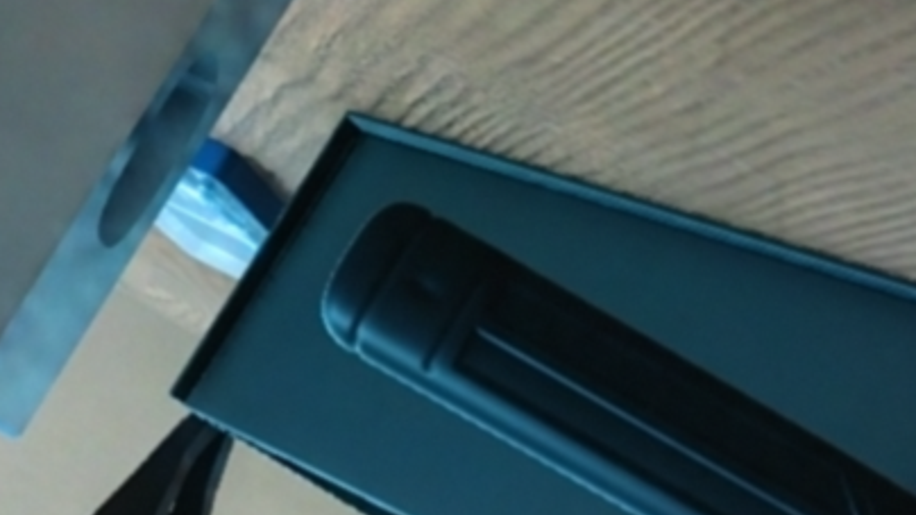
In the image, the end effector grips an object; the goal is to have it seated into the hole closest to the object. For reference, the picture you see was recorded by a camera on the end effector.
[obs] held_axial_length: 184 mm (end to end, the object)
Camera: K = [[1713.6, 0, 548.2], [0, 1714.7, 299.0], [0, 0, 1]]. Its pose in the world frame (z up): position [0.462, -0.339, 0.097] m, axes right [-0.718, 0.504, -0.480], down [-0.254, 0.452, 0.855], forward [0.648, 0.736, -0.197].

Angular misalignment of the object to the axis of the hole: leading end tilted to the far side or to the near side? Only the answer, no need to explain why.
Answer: far side
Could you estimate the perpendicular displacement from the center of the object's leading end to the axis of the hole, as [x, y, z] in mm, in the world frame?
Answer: [-0.2, -0.3, 0.1]
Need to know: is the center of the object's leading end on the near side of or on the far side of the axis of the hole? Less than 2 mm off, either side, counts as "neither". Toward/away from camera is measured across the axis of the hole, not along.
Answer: neither
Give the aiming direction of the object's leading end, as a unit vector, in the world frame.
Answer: [0.82, -0.57, -0.03]
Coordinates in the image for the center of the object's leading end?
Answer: (348, 256)
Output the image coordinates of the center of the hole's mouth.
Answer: (160, 150)
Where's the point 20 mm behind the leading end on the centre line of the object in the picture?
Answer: (520, 354)
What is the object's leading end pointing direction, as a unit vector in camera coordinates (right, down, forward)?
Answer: [-0.86, -0.49, 0.12]
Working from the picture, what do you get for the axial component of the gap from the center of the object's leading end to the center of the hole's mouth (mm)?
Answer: 21.5
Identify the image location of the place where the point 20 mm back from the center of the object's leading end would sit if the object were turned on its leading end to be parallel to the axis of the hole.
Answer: (522, 354)
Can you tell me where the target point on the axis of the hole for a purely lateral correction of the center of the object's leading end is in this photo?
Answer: (347, 256)
